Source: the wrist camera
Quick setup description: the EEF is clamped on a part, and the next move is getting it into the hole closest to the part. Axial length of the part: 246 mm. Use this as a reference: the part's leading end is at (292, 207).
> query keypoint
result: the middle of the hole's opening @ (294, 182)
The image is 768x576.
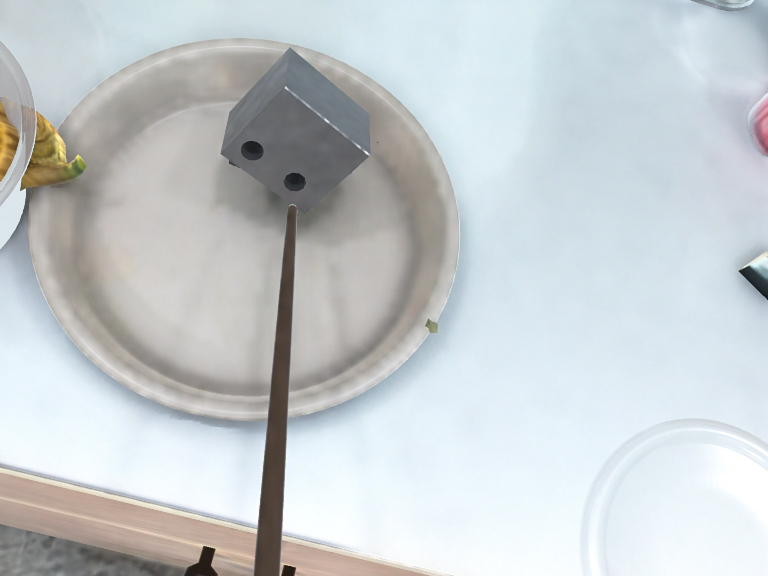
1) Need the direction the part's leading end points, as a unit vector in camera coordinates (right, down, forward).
[-0.04, -0.71, 0.71]

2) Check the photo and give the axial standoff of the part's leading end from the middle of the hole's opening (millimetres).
20.7 mm

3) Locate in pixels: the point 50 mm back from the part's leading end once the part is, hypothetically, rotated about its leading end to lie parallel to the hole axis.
(285, 288)

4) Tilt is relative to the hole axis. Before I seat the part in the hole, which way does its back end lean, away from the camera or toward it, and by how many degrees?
Away from the camera, by 3 degrees.

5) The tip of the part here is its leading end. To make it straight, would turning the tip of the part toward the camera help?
No

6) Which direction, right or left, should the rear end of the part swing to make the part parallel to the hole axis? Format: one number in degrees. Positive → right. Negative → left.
-1

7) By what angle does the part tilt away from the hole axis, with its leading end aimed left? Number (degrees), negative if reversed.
1
